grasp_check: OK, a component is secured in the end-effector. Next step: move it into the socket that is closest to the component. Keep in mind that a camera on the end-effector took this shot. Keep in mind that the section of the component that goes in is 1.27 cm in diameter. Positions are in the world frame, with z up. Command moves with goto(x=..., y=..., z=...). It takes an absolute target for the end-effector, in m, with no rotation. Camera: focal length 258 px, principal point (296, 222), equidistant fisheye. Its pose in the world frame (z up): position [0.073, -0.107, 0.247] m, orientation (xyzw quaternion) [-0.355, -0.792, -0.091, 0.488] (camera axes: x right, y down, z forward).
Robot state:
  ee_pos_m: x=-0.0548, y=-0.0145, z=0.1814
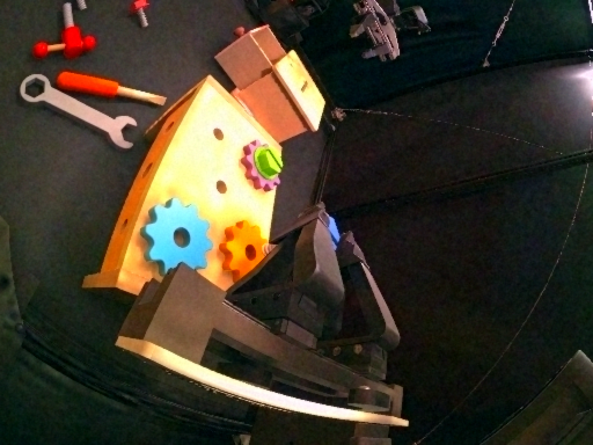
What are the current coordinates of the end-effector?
x=-0.0548, y=-0.0145, z=0.1814
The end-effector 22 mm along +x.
goto(x=-0.0328, y=-0.0145, z=0.1814)
